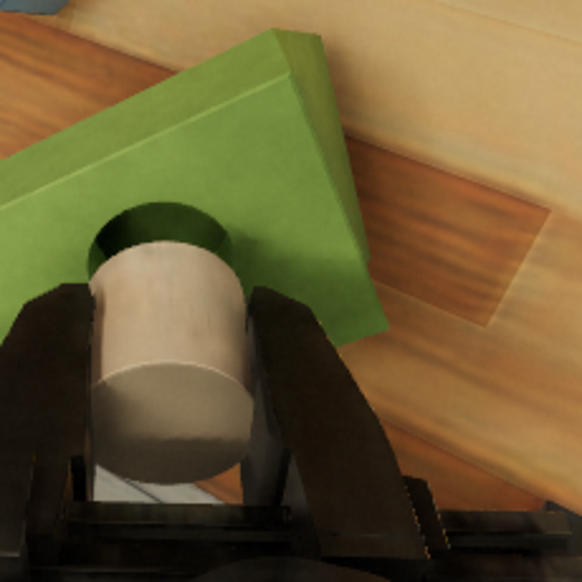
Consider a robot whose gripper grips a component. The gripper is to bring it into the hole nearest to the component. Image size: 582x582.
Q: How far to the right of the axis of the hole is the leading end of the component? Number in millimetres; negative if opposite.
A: 0.1
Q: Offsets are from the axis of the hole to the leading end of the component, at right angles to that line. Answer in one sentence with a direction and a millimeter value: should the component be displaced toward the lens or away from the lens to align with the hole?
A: It should be displaced 2.2 mm away from the lens.
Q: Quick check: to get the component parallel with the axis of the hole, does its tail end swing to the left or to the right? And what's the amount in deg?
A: 1 deg right
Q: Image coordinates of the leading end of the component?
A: (163, 304)
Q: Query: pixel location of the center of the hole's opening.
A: (161, 267)
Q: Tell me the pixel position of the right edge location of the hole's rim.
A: (236, 264)
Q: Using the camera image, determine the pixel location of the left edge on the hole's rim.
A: (87, 271)
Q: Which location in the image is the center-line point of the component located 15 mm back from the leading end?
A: (165, 363)
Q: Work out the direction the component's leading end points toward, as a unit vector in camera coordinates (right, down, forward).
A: [0.06, -0.66, 0.75]
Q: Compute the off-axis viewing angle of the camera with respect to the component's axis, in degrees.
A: 40
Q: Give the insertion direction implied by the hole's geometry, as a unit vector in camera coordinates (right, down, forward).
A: [0.06, -0.60, 0.80]
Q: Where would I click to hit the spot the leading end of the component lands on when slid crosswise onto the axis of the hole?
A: (163, 314)
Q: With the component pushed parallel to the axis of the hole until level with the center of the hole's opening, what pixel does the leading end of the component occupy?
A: (161, 258)
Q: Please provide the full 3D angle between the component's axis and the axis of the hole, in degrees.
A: 4
